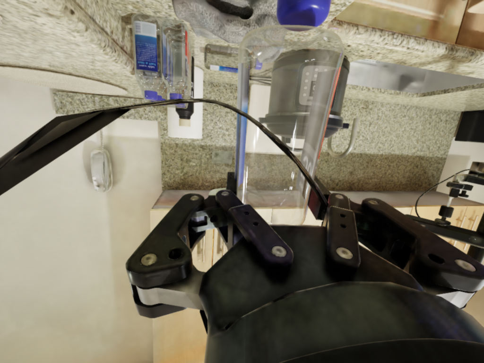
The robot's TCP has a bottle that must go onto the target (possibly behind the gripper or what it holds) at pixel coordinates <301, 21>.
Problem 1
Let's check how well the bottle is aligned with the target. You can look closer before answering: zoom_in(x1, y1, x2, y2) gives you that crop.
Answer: zoom_in(190, 0, 400, 210)
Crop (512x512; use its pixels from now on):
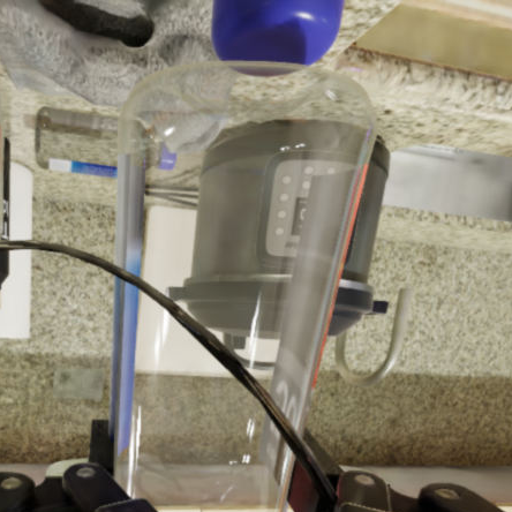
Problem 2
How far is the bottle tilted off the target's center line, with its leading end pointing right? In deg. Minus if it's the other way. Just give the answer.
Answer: 1
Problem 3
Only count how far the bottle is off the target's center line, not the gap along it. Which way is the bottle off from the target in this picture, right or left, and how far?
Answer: Left, 5.7 mm
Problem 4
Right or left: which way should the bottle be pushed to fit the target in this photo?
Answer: It should be pushed to the right.
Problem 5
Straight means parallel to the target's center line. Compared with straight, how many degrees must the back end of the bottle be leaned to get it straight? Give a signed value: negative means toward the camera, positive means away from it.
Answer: -13°
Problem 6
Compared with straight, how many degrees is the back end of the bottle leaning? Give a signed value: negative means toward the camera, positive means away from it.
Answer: +13°
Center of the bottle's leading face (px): (244, 84)
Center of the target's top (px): (271, 53)
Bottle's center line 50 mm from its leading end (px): (218, 288)
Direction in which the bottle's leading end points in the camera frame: [0.05, -0.89, -0.45]
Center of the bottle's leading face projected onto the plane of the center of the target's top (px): (247, 55)
